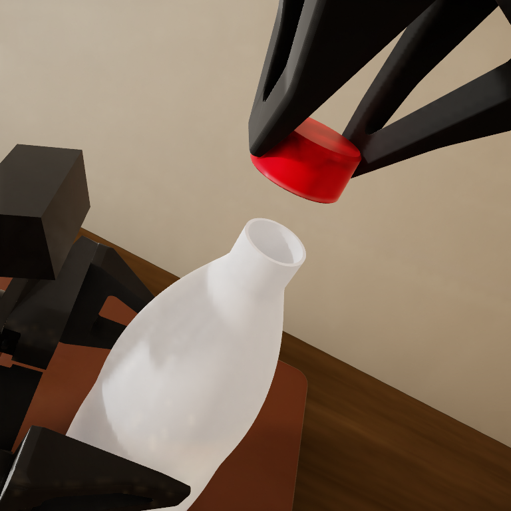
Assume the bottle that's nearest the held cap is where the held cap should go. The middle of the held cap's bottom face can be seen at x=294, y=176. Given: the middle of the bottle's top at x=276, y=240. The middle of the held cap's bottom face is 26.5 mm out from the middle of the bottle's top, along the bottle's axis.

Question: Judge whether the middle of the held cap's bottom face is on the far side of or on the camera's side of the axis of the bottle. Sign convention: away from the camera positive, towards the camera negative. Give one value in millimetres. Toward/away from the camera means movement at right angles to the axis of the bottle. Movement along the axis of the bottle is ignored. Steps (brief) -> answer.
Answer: Lower end at x=294, y=176, bottle at x=276, y=240
Gap along the axis ≈ 26.5 mm
Pushed straight on, it lands at x=258, y=236
Its miss has a component of 6.1 px towards the camera
Scale that way ≈ 1.5 px/mm
Offset = 6.1 / 1.5 = 4.1 mm
Answer: -4.1
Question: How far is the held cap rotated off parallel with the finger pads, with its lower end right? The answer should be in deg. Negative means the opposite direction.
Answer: 0
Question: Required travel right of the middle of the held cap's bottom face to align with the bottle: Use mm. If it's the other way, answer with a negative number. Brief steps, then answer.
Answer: Lower end at x=294, y=176, bottle at x=276, y=240
Gap along the axis ≈ 26.5 mm
Pushed straight on, it lands at x=258, y=236
Its miss has a component of 17.5 px left
Scale that way ≈ 2.83 px/mm
Offset = 17.5 / 2.83 = 6.2 mm
Answer: 6.2
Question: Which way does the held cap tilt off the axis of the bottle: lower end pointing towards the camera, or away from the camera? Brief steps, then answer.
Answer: Lower end at x=294, y=176
10 mm back along its center line: x=309, y=147
If it were straight, that would be at x=310, y=149
The difference has a component of 1.1 px away from the camera
At about 1.13 px/mm, that's 1.1 / 1.13 = 1.0 mm
Its rear end leans asin(1.0 / 10) = 6° that way, so its lower end points towards the camera
Answer: Towards
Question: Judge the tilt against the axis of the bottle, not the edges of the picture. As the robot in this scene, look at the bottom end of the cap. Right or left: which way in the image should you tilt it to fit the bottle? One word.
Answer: left
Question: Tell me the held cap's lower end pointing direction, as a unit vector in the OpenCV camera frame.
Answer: [-0.41, 0.77, 0.49]
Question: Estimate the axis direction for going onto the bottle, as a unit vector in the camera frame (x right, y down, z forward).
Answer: [-0.43, 0.70, 0.57]
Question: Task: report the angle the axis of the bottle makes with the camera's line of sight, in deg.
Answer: 58
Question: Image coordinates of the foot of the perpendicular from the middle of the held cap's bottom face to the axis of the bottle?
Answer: x=313, y=182
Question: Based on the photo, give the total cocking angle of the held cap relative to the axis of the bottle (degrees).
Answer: 6
